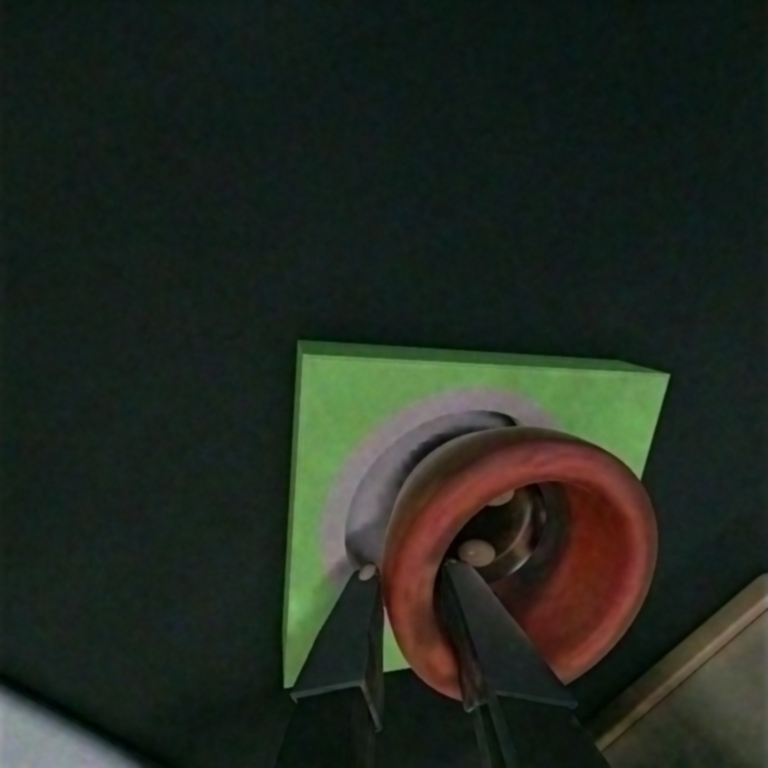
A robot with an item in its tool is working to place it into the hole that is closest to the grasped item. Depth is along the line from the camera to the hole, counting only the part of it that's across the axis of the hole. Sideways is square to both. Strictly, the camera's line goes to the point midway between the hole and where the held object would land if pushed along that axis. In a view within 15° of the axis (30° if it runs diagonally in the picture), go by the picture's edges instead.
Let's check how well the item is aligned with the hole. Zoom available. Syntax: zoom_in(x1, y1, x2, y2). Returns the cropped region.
zoom_in(250, 240, 700, 690)
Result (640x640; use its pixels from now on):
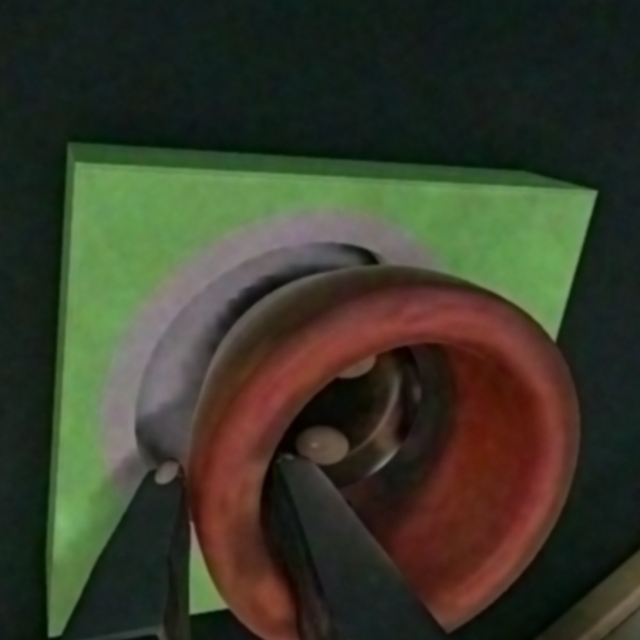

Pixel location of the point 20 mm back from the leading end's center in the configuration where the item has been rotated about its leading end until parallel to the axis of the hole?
(372, 450)

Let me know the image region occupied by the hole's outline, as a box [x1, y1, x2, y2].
[134, 241, 442, 536]

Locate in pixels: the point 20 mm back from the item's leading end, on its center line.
(370, 446)

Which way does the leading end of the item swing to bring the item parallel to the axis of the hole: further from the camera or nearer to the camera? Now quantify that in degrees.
3.1° nearer

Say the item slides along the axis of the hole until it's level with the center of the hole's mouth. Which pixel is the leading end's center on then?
(315, 383)

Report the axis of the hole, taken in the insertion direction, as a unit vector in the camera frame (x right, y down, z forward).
[-0.25, -0.26, 0.93]

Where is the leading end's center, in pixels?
(321, 389)

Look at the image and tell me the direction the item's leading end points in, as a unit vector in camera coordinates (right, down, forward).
[-0.24, -0.21, 0.95]

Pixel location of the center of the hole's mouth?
(298, 398)
